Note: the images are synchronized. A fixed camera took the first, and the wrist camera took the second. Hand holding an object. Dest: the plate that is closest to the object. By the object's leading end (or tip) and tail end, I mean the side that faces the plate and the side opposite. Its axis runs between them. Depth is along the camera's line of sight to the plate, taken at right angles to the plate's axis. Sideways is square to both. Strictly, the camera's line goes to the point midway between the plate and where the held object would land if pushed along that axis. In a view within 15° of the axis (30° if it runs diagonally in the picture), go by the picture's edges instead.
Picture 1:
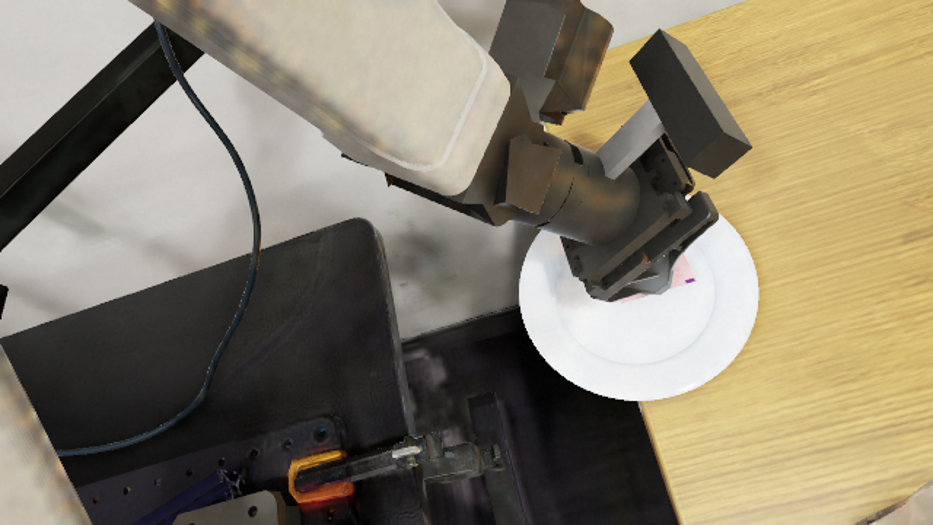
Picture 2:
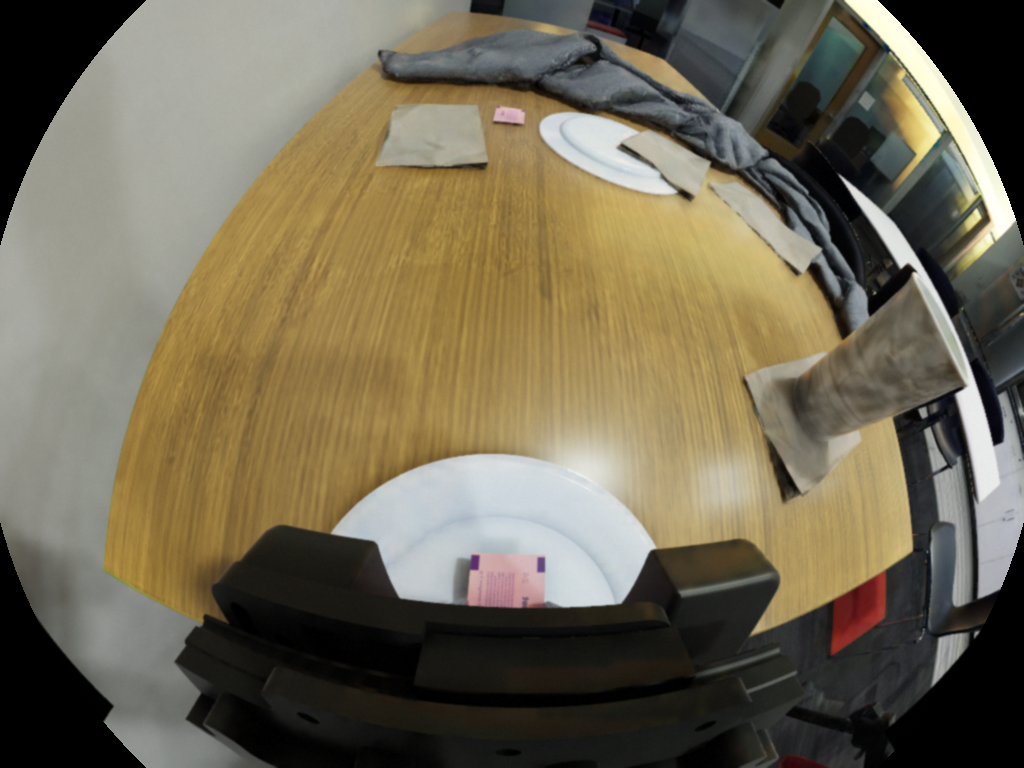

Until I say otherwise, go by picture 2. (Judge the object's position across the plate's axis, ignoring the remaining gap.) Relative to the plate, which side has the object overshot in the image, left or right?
Right

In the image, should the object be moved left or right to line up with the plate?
Left

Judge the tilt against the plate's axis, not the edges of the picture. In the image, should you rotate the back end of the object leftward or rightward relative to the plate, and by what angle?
Rightward, 8°

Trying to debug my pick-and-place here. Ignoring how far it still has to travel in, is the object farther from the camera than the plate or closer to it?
Closer
